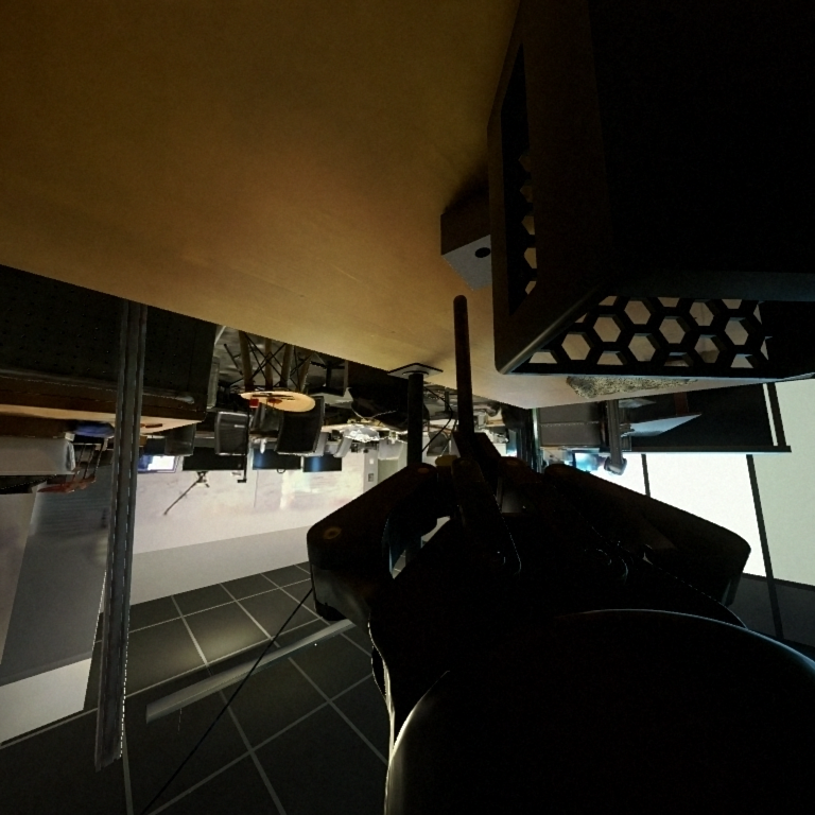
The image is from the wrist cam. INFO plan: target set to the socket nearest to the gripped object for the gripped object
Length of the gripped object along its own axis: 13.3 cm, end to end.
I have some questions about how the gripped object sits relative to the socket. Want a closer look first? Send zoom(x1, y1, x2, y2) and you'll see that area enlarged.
zoom(390, 230, 510, 350)
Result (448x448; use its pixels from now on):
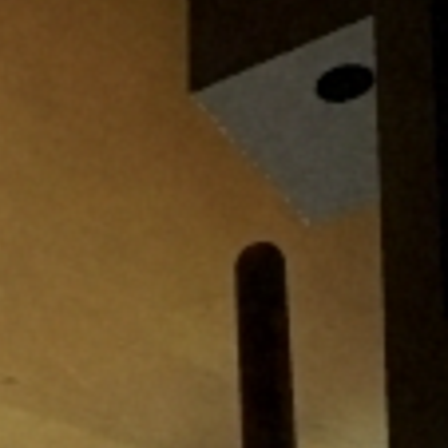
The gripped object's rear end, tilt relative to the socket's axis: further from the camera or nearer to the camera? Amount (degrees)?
8.3 degrees nearer
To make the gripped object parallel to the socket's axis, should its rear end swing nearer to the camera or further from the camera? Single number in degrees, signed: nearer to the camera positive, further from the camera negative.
-8.3
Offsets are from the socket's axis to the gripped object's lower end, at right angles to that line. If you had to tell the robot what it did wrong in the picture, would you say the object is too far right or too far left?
I'd say it's too far left.
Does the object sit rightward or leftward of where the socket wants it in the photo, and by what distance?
Leftward, 16.0 mm
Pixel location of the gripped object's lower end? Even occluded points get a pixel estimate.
(259, 253)
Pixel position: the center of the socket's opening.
(344, 84)
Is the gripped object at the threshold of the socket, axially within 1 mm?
No
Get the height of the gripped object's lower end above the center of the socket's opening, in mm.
32.8
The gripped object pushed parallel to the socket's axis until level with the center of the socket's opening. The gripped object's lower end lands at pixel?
(257, 92)
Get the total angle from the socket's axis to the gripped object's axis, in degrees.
8.5
